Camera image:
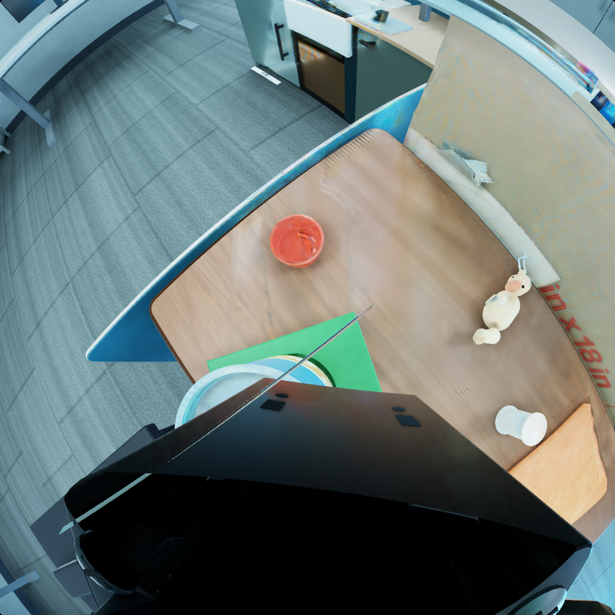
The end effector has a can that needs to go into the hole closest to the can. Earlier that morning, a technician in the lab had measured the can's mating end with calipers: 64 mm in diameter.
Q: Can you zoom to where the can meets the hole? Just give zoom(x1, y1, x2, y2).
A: zoom(190, 310, 380, 500)
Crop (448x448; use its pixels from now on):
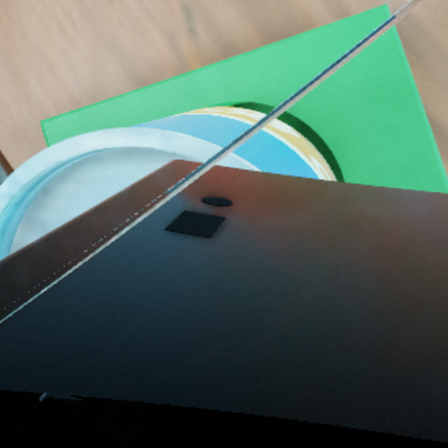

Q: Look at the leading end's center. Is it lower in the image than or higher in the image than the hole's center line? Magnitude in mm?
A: 1.0 mm lower

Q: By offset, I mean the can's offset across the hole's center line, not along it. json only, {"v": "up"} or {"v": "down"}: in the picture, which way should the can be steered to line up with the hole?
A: {"v": "up"}

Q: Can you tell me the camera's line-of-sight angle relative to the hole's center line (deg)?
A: 12

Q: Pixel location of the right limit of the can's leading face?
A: (346, 227)

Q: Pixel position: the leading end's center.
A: (225, 225)

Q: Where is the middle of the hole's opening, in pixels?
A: (240, 206)

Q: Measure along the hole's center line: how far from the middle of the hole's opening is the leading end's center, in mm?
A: Unclear from nearly end-on: probably 9 to 32 mm. A side view would help.

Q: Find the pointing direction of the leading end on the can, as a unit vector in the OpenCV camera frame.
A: [0.10, 0.10, 0.99]

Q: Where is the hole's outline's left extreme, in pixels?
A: (138, 203)

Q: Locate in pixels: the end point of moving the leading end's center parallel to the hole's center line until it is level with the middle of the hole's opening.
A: (241, 210)

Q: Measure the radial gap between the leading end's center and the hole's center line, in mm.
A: 1.0
